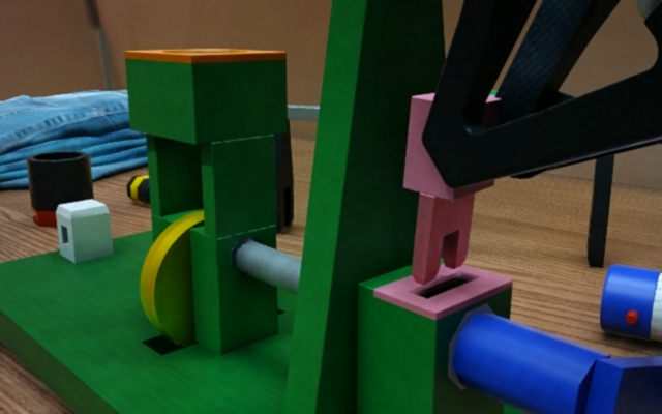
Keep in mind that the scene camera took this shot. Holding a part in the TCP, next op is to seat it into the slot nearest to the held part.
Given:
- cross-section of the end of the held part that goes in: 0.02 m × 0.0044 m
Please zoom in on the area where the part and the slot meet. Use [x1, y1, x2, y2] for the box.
[360, 160, 550, 350]
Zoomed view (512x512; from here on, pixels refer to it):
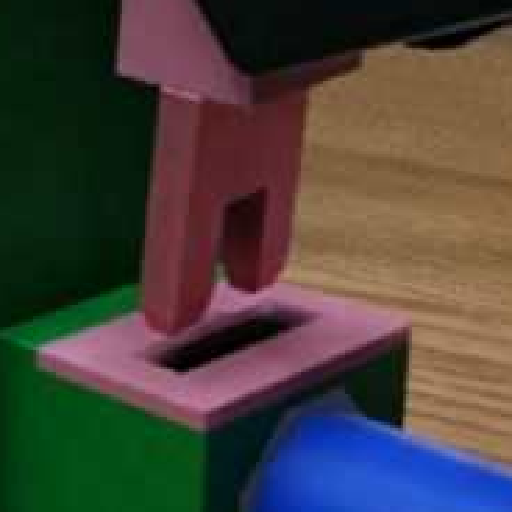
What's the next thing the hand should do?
Tilt the part's back end 4° left and 3° farther from the camera, pivoting on its lower end. Turn it 7° clockwise, as seen from its back end. Shift the part 2 mm right and 1 mm farther from the camera. Then slide it straight in.
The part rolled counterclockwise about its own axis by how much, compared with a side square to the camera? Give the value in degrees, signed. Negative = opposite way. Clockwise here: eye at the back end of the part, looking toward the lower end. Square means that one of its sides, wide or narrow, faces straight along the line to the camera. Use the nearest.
-29
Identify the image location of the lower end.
(212, 306)
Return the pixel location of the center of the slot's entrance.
(229, 334)
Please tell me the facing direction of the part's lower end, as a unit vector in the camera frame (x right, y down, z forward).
[-0.06, 0.95, 0.31]
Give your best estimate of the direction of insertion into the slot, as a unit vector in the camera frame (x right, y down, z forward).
[0.00, 0.97, 0.26]
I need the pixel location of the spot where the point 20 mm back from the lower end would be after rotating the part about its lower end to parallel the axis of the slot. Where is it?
(221, 100)
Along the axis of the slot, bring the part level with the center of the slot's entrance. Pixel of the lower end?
(211, 338)
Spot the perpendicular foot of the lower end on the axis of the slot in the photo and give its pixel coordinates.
(230, 302)
